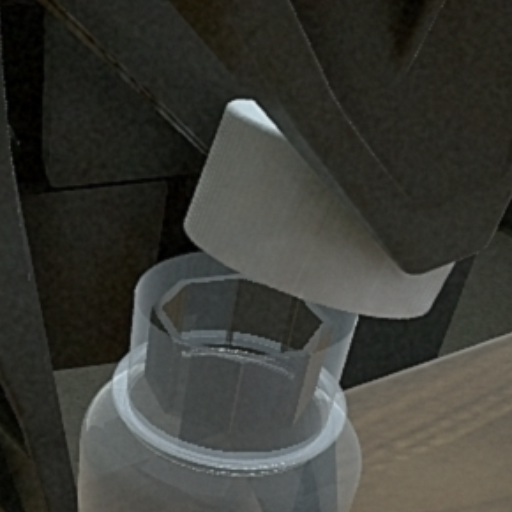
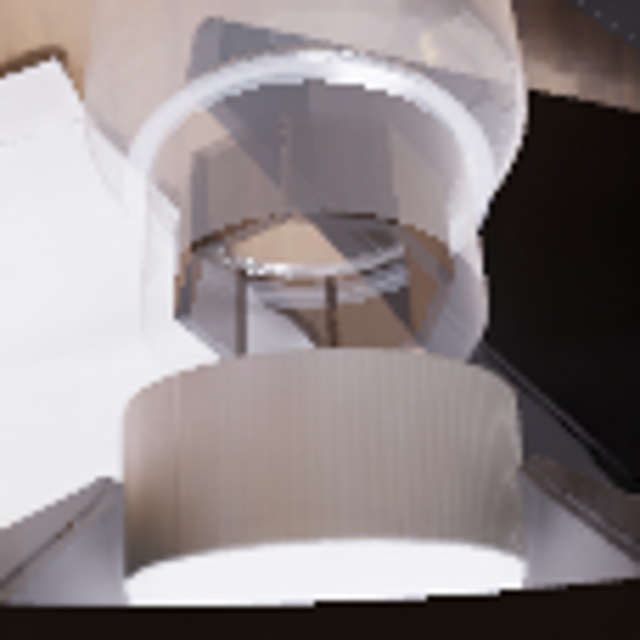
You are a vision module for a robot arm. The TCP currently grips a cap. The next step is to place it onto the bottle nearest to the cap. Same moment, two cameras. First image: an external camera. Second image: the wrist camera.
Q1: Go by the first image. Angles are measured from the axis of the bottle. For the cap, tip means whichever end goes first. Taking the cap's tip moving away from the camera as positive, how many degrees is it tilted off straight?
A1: -11°
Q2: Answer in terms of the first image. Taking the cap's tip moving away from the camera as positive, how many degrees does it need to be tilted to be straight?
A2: 11°
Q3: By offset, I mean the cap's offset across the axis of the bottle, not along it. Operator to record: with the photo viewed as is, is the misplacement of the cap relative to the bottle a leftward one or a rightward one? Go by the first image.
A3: Rightward
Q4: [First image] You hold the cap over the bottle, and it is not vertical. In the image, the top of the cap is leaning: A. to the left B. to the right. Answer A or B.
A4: B
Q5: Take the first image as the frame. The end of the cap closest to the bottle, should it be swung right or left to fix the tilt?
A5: It should be swung right.
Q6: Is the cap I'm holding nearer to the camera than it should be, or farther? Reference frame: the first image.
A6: It's farther than it should be.
